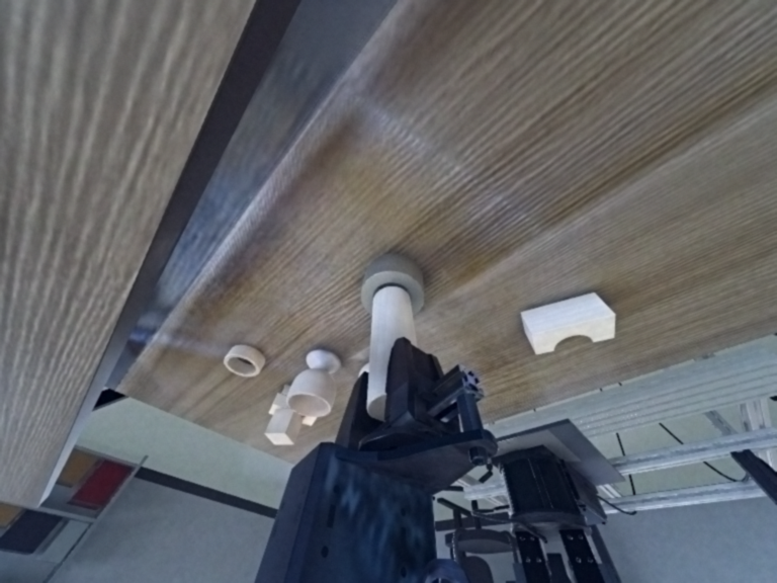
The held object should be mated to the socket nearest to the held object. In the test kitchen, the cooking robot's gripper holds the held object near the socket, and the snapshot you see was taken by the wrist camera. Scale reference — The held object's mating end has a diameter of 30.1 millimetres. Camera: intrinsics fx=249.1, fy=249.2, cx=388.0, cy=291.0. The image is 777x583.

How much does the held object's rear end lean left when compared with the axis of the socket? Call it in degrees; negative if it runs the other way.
-5
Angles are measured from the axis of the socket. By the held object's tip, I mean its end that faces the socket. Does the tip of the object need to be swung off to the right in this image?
Yes.
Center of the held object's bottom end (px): (391, 301)
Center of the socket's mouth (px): (392, 298)
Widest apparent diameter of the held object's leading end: 37 px
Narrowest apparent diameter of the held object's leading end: 30 px
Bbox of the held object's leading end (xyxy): [373, 286, 410, 316]
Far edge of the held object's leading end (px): (390, 316)
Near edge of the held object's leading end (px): (393, 286)
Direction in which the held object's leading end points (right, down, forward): [-0.02, -0.56, 0.83]
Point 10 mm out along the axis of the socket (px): (391, 306)
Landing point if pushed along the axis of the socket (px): (392, 298)
